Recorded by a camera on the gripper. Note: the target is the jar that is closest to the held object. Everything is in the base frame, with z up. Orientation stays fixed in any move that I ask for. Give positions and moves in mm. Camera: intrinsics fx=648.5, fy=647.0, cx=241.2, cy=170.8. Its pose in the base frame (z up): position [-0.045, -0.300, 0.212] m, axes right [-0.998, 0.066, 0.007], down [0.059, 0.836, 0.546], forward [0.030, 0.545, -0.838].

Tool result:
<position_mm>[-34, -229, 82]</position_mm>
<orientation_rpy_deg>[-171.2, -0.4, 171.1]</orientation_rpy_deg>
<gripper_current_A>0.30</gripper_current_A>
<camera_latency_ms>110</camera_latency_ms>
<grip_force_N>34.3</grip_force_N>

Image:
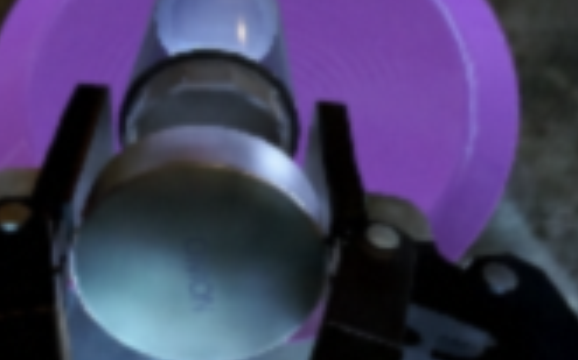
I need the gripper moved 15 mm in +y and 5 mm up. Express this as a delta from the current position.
[0, 15, 5]
